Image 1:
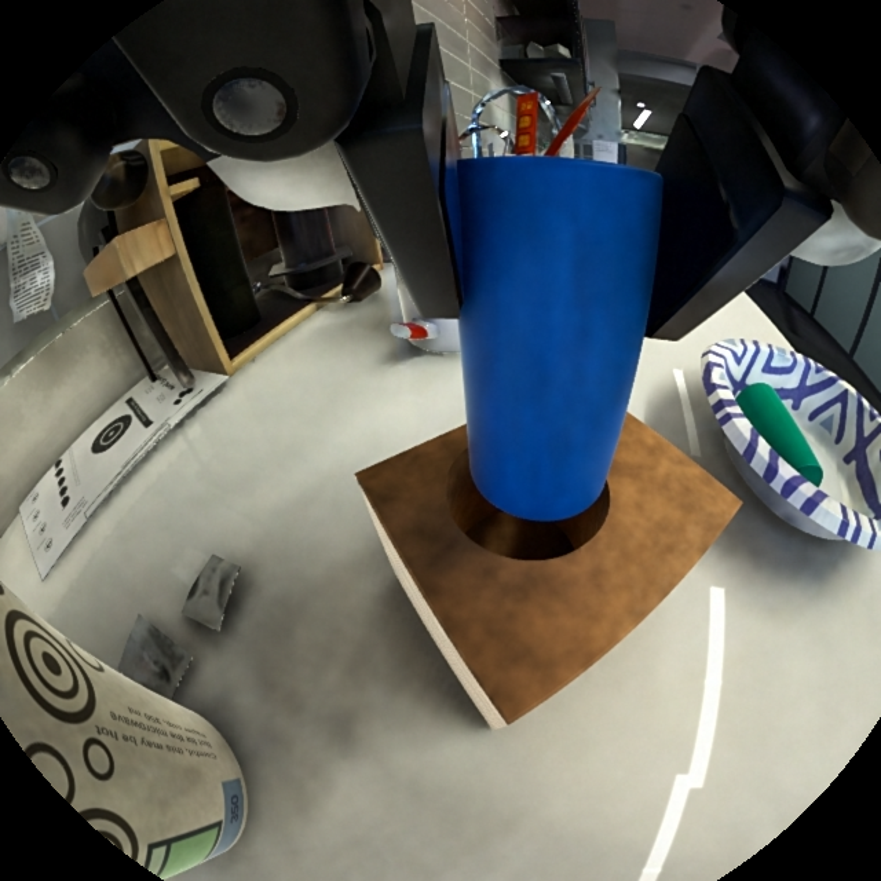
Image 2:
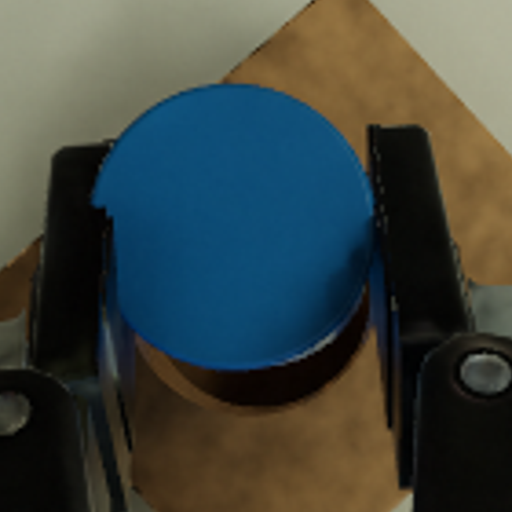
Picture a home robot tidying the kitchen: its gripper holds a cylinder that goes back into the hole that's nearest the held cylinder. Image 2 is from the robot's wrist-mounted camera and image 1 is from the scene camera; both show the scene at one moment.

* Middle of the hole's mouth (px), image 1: (528, 485)
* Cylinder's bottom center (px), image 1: (538, 465)
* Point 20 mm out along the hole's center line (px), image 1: (537, 413)
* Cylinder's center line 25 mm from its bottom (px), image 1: (549, 367)
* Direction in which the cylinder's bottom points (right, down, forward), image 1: [0.09, 0.74, 0.67]
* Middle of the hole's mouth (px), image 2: (251, 287)
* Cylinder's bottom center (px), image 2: (263, 258)
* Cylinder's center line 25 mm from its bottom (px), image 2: (255, 243)
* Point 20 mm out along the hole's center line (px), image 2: (245, 280)
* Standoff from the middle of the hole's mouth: 2 mm
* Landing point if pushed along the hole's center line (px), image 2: (263, 259)
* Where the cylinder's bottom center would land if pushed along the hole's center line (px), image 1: (536, 472)
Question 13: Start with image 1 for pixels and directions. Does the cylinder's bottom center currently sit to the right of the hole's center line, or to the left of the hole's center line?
Right
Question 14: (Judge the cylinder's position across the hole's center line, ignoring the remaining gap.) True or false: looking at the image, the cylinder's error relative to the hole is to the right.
True
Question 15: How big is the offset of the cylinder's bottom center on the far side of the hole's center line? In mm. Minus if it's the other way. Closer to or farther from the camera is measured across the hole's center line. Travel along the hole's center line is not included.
4
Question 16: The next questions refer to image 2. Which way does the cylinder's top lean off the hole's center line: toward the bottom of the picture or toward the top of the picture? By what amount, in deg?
1° up
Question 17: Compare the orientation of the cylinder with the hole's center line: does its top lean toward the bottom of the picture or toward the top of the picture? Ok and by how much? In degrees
1° up
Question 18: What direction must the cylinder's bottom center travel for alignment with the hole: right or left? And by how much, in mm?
2 mm left
